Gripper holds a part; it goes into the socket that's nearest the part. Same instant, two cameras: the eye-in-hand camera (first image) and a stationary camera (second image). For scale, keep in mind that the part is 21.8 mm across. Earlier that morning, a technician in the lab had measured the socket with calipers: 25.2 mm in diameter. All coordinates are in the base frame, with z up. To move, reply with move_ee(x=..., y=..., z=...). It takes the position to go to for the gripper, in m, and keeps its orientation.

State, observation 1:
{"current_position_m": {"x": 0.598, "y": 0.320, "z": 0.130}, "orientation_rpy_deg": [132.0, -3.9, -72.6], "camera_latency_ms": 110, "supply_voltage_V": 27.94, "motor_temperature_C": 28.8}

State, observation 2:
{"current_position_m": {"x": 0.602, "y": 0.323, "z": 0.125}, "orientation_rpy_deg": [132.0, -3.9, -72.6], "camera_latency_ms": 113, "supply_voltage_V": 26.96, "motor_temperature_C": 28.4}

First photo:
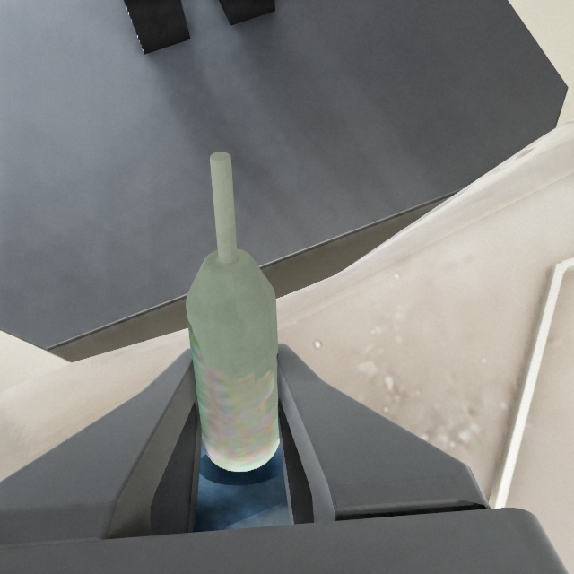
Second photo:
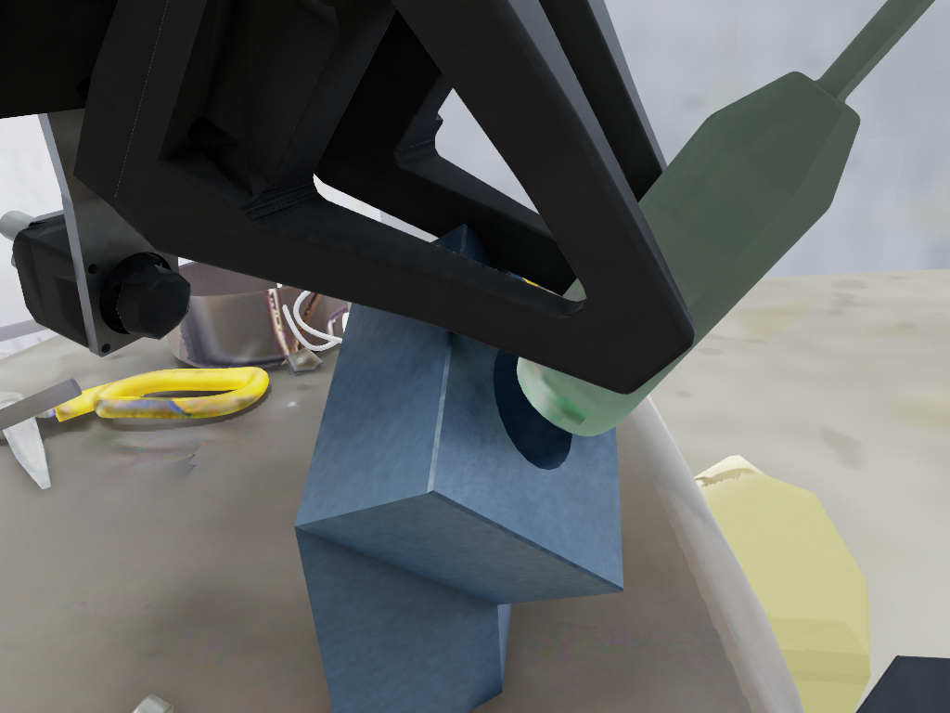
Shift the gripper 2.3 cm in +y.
move_ee(x=0.602, y=0.346, z=0.125)
